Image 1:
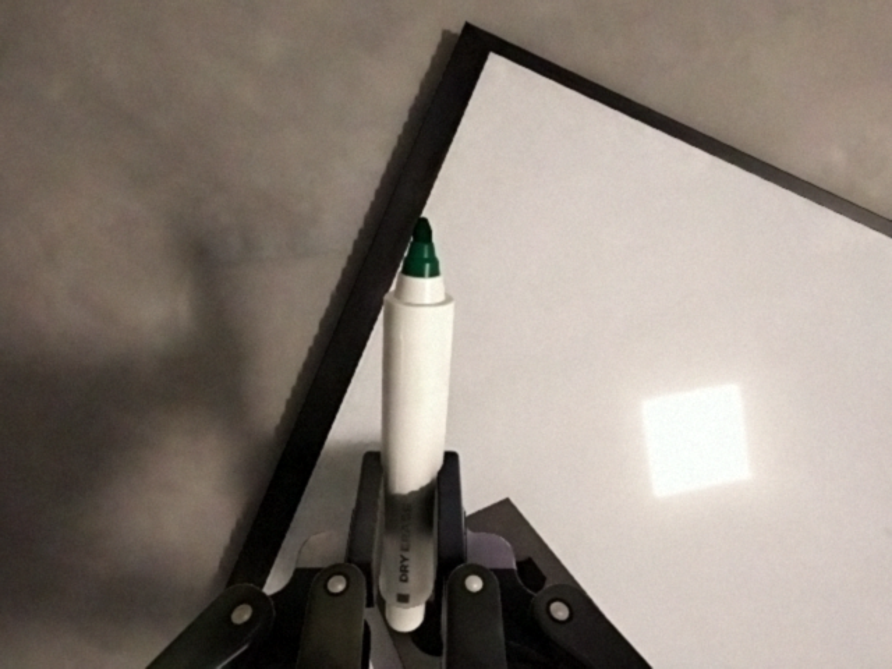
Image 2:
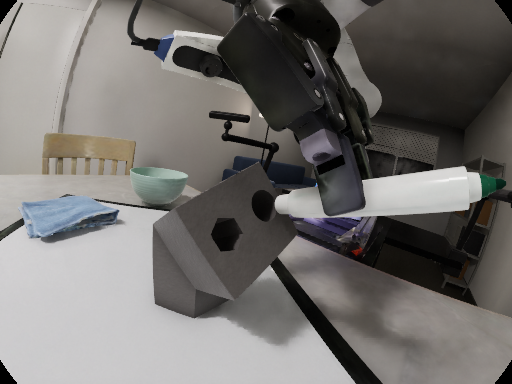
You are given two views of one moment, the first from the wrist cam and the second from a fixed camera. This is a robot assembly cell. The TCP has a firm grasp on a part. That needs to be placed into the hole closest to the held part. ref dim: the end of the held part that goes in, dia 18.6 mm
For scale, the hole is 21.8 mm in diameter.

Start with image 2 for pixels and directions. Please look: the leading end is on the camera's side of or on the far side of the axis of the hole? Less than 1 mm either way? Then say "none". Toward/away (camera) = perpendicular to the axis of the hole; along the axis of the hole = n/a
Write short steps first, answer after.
Image 2: leading end at (280, 204), hole at (264, 205)
Image 1: leading end at (405, 615), hole at (438, 622)
Let g be the gap along the axis, d the offset away from image 2's camera, and s the offset downward in image 2
s ≈ 2.9 mm
In image 2 it looks 10.8 mm out along the axis: 0.68 g + 0.73 d - 0.01 s = 10.8
In image 1 it looks -11.7 mm across the axis (right is positive): -0.94 d - 0.33 s = -11.7
Solving: g = 3.7 mm, d = 11.4 mm
Final answer: Far side
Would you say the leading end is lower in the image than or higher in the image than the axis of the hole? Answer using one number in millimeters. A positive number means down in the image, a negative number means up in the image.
2.9
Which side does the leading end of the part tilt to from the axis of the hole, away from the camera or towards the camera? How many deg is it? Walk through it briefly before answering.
Leading end at (280, 204)
50 mm back along its center line: (345, 199)
If it were straight, that would be at (343, 183)
The difference has a component of 1.8 px towards the camera
At about 0.77 px/mm, that's 1.8 / 0.77 = 2.3 mm
Its back end leans asin(2.3 / 50) = 3° that way, so its leading end points away from the camera
Final answer: Away, 3 degrees
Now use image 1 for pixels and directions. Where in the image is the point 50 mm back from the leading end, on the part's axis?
(410, 497)
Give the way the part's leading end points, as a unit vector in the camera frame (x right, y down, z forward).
[-0.06, 0.94, 0.35]
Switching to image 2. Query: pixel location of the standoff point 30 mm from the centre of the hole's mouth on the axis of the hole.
(298, 193)
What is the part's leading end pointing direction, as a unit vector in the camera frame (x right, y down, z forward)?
[-0.63, 0.09, 0.77]
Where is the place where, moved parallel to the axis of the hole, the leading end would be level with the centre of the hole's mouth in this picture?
(277, 205)
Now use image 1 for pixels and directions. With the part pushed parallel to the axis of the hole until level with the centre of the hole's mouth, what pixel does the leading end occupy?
(404, 621)
